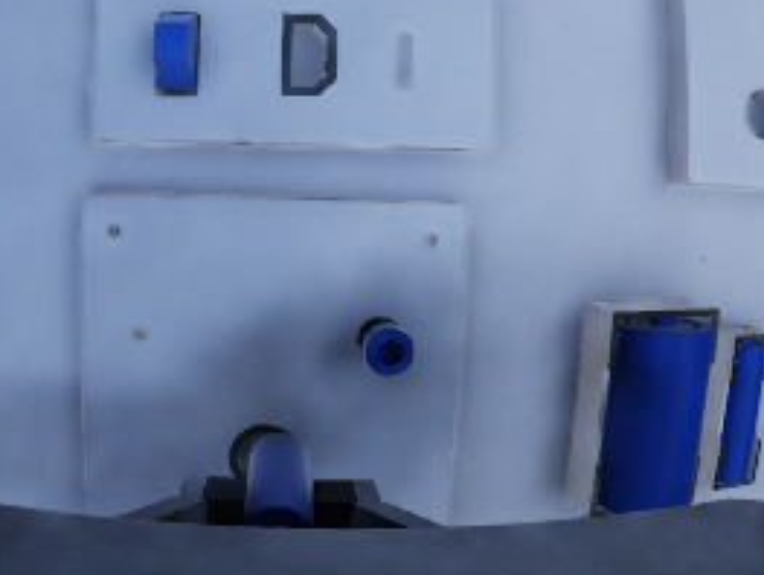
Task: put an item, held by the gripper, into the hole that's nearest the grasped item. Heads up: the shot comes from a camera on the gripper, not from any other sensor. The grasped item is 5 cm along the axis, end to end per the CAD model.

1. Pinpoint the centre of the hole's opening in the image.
(266, 459)
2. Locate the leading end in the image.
(279, 458)
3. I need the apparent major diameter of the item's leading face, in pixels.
57 px
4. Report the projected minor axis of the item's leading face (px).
52 px
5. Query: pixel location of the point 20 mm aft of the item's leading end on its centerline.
(278, 486)
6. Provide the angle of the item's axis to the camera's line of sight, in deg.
21°
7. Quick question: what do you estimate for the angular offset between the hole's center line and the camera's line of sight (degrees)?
22°
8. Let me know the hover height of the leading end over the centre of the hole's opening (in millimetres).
8 mm
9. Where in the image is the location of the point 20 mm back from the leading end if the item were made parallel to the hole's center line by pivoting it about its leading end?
(279, 486)
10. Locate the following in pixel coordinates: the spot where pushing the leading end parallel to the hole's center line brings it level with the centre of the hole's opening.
(278, 448)
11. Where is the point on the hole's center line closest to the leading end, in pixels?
(265, 470)
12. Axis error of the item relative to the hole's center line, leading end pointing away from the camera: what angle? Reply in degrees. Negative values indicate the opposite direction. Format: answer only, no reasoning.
1
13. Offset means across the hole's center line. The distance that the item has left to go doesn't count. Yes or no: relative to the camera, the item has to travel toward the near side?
No
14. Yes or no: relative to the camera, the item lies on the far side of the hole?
No
